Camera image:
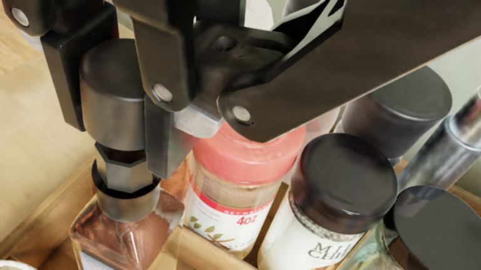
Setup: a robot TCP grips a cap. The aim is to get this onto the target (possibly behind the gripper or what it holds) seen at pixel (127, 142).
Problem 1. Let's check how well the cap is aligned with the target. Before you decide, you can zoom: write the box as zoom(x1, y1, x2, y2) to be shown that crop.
zoom(40, 50, 260, 270)
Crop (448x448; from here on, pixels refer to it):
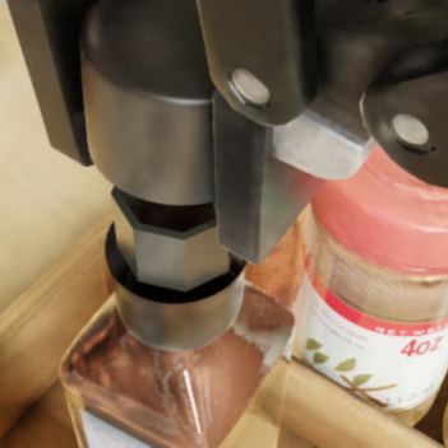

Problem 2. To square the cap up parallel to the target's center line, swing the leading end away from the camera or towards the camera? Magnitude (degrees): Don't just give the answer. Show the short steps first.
If it were straight, the cap would be seen about 42° from end-on
It's seen about 45° from end-on
Its rear end leans 45 - 42 = 3° away from the camera, so its leading end points towards the camera
=> 3° away

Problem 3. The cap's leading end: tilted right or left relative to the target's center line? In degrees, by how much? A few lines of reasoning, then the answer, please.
Leading end at (180, 139)
20 mm back along its center line: (187, 32)
If it were straight, that would be at (177, 38)
The difference has a component of 9.8 px right
At about 7.85 px/mm, that's 9.8 / 7.85 = 1.2 mm
Its rear end leans asin(1.2 / 20) = 3° that way, so its leading end points left
=> 3° left

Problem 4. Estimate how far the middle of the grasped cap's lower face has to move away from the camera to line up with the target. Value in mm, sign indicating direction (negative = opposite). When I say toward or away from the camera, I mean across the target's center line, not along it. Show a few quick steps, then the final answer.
Leading end at (180, 139), target at (178, 188)
Gap along the axis ≈ 18.9 mm
Pushed straight on, it lands at (183, 215)
Its miss has a component of 27.6 px towards the camera
Scale that way ≈ 4.74 px/mm
Offset = 27.6 / 4.74 = 5.8 mm
=> +5.8
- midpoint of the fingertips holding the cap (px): (194, 164)
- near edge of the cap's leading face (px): (183, 206)
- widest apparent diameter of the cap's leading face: 181 px
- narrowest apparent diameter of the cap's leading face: 123 px
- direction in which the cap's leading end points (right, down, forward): [-0.23, 0.68, 0.70]
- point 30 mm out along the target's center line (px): (174, 57)
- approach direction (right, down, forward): [-0.18, 0.63, 0.75]
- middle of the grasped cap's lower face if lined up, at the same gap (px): (176, 111)
